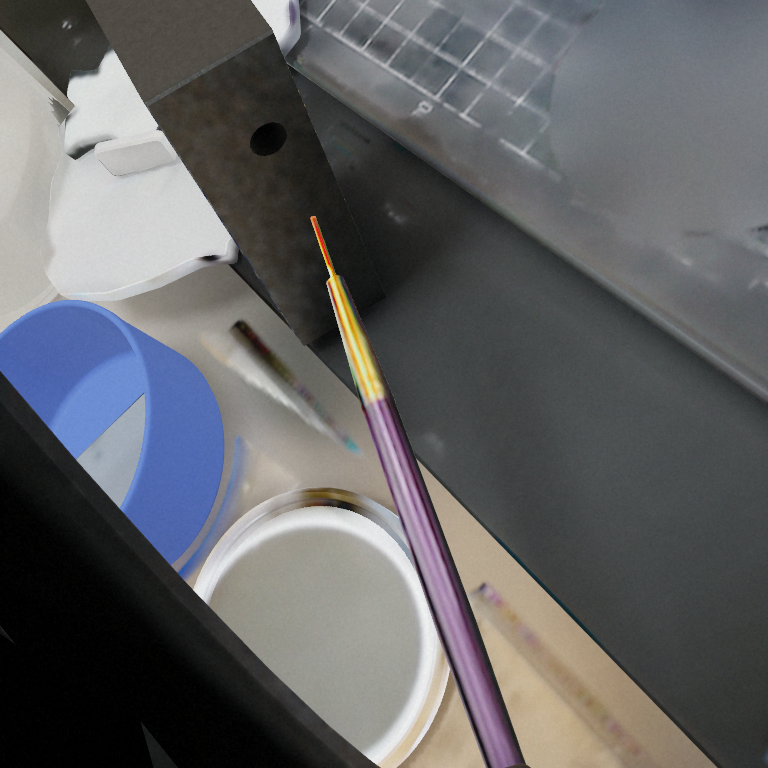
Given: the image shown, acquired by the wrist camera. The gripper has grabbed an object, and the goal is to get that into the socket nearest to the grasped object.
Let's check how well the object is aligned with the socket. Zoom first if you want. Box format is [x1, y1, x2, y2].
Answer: [170, 50, 510, 390]
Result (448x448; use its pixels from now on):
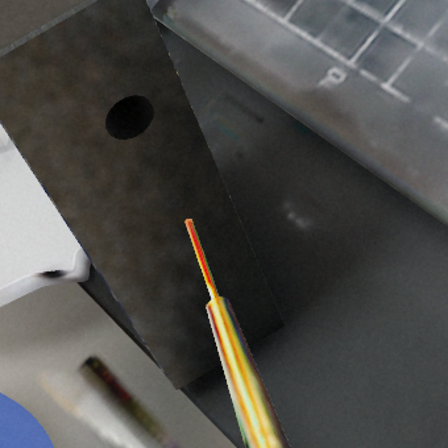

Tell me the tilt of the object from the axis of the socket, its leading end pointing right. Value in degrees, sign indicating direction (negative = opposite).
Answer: 12

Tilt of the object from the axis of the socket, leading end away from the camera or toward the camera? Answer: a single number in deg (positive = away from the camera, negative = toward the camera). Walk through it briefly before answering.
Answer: If it were straight, the object would be seen about 50° from end-on
It's seen about 59° from end-on
Its tail end leans 59 - 50 = 9° away from the camera, so its leading end points toward the camera
So: -9

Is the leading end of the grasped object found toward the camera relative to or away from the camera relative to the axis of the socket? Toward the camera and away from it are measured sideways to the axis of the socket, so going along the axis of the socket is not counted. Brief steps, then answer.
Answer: Leading end at (188, 220), socket at (129, 117)
Gap along the axis ≈ 13.8 mm
Pushed straight in, it lands at (146, 157)
Its miss has a component of 42.3 px away from the camera
Scale that way ≈ 5.33 px/mm
Offset = 42.3 / 5.33 = 7.9 mm
So: away
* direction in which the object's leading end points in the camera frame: [-0.32, -0.89, 0.34]
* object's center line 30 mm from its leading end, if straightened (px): (292, 379)
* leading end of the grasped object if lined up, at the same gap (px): (172, 182)
